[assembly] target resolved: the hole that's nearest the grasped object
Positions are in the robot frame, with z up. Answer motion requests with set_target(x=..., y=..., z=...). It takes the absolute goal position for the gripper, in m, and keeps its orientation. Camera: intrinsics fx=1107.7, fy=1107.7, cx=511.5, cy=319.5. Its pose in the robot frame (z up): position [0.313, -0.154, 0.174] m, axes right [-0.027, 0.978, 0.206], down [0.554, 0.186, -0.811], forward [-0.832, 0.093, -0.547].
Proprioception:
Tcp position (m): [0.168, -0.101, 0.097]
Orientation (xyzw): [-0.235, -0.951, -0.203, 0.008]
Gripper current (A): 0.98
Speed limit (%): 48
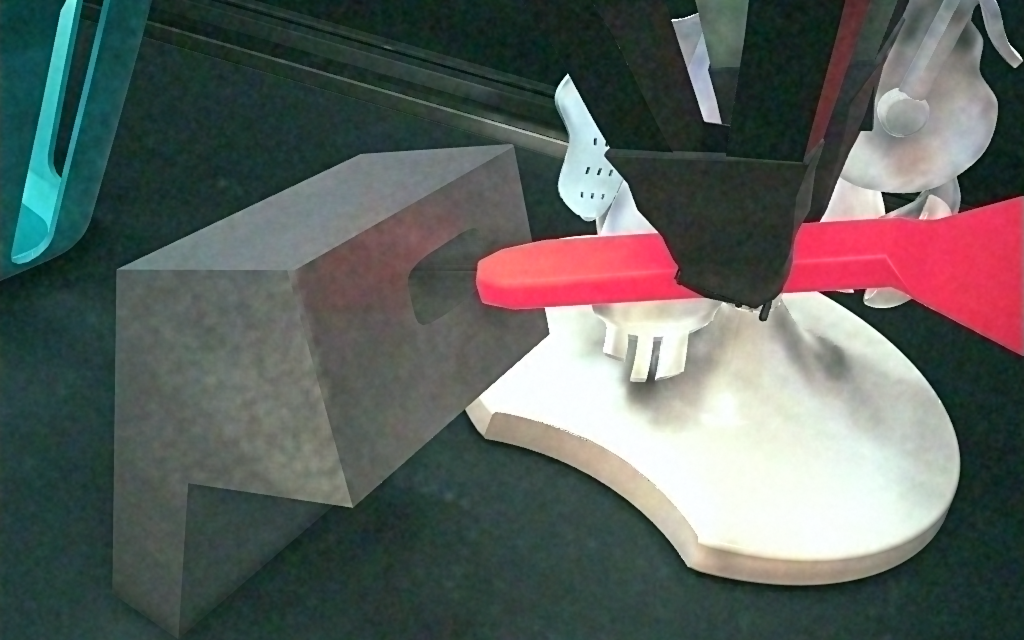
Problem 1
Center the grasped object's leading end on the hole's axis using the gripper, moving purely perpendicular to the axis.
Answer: set_target(x=0.174, y=-0.105, z=0.099)
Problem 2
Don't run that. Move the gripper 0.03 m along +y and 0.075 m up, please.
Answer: set_target(x=0.168, y=-0.071, z=0.172)
